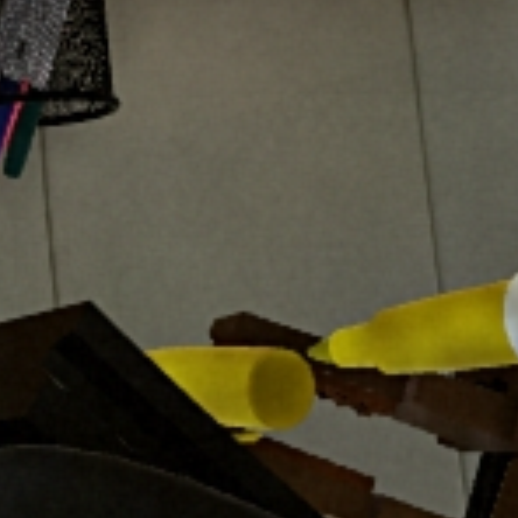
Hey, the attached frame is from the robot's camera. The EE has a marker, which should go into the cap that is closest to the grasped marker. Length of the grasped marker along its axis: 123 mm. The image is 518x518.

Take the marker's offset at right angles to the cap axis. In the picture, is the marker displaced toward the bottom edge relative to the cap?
No

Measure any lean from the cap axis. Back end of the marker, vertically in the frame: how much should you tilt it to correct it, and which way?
7°, down

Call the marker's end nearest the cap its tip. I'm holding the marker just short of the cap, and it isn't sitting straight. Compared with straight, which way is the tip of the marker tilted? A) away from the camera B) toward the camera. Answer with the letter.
B

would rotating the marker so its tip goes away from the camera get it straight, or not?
yes

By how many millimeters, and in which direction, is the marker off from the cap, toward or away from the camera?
11 mm toward the camera
